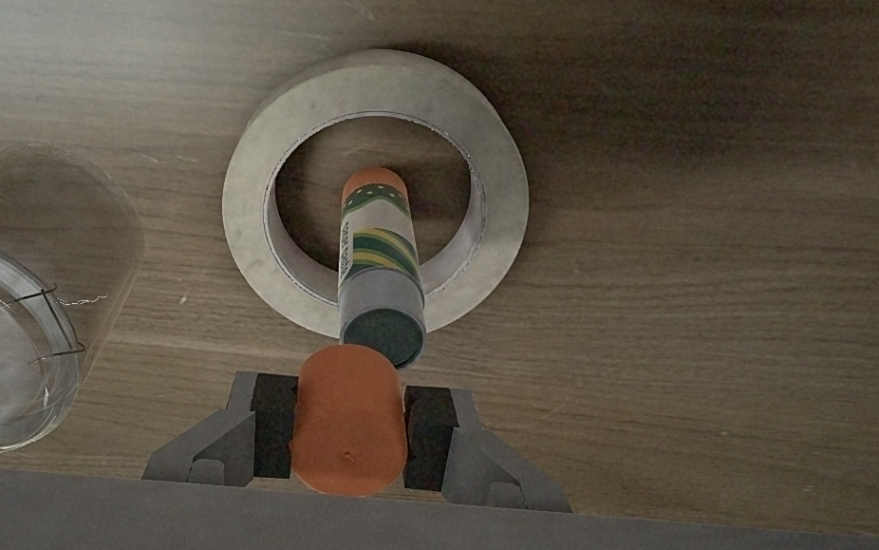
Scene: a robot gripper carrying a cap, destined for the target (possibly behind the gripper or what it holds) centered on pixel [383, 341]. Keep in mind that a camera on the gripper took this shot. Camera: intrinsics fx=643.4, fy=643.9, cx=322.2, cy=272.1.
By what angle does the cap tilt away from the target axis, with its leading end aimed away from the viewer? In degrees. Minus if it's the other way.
3.7
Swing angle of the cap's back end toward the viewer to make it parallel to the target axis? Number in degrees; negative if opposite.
-3.7
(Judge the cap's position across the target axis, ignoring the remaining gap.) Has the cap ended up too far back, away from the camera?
No
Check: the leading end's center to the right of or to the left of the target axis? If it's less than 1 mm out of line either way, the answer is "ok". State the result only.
left
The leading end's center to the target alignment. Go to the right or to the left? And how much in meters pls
0.0096 m right
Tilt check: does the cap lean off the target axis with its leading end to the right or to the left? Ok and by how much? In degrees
0.7° left
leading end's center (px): (347, 388)
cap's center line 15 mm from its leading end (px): (347, 428)
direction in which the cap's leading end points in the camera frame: [0.04, -0.46, 0.89]
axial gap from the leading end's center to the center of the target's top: 0.0200 m
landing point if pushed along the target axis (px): (348, 340)
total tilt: 3.7°
